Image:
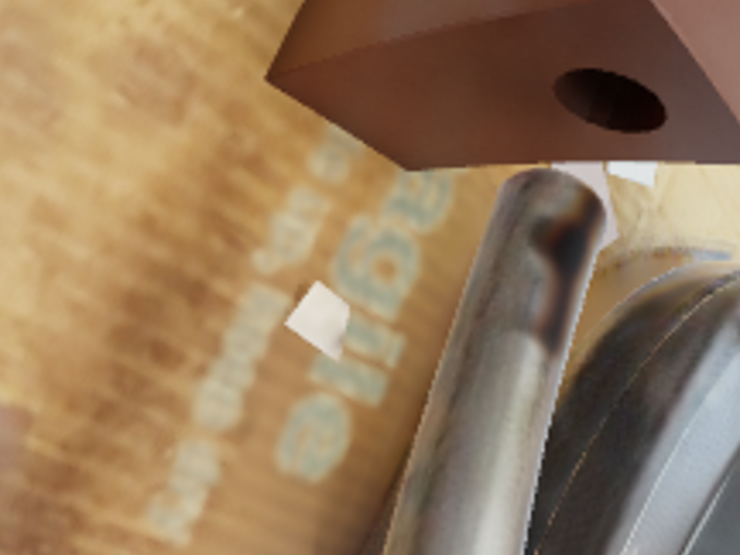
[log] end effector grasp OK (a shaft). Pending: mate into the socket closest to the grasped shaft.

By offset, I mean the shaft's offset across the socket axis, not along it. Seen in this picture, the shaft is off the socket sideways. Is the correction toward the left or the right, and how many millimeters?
Toward the right, 2.6 mm

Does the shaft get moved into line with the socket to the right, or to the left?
right

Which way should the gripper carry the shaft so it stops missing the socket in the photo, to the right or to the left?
It should carry it to the right.

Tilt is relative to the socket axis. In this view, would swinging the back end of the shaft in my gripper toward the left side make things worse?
No

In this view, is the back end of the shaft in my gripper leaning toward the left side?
No

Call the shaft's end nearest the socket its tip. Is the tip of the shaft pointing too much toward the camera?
No

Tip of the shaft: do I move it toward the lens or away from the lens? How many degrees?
Toward the lens, 16.4°
